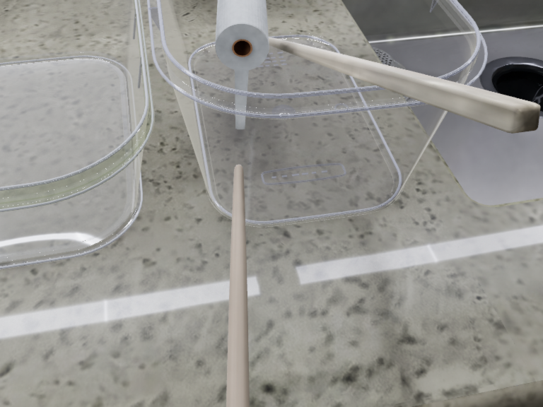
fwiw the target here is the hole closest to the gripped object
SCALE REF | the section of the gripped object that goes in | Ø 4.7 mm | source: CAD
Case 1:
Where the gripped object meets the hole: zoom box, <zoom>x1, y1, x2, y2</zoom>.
<zoom>80, 30, 370, 320</zoom>
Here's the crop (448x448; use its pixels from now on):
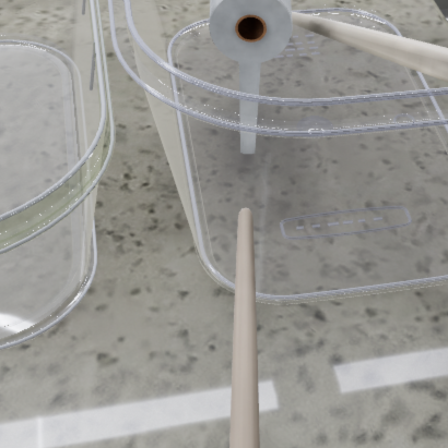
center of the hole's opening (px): (250, 28)
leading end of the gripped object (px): (245, 210)
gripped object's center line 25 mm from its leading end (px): (245, 287)
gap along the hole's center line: 77.4 mm
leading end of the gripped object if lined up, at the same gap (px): (252, 203)
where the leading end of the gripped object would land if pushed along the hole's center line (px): (245, 35)
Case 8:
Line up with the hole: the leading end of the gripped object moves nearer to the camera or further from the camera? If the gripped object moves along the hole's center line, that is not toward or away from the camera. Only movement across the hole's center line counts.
nearer
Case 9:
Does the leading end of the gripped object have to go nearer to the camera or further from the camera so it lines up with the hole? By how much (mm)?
2.2 mm nearer
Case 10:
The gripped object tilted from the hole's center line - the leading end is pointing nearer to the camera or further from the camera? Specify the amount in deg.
1° further
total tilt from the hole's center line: 1°
